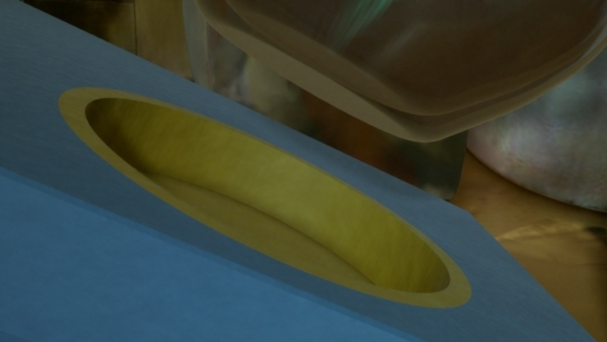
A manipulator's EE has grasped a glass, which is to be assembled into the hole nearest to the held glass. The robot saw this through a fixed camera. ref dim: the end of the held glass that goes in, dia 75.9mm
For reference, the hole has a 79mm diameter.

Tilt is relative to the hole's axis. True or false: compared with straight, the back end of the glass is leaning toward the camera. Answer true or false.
false

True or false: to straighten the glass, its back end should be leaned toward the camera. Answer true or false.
true

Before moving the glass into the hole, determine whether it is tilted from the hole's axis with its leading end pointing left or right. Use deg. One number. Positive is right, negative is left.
-3

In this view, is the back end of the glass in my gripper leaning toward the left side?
No
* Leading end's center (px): [311, 82]
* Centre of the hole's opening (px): [277, 187]
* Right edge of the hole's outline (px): [448, 271]
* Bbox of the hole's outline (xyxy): [86, 98, 449, 292]
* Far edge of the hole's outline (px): [290, 156]
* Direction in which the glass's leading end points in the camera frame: [-0.49, 0.87, 0.01]
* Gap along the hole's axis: 22.2 mm
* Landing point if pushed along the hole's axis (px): [263, 182]
